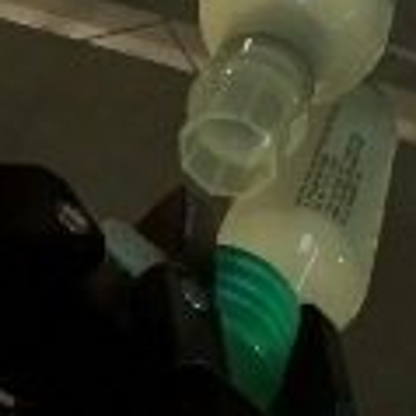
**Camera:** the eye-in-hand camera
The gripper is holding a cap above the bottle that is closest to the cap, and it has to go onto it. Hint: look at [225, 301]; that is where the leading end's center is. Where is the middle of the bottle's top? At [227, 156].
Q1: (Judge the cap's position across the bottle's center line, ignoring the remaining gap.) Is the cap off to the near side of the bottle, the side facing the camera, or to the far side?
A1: far
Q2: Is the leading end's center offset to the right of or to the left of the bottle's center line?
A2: Right
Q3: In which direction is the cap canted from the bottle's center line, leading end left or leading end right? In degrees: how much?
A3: 0.0°
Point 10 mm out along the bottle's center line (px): [214, 185]
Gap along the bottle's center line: 31.7 mm
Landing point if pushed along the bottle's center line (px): [265, 194]
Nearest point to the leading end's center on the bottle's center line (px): [180, 259]
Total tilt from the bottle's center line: 0.2°
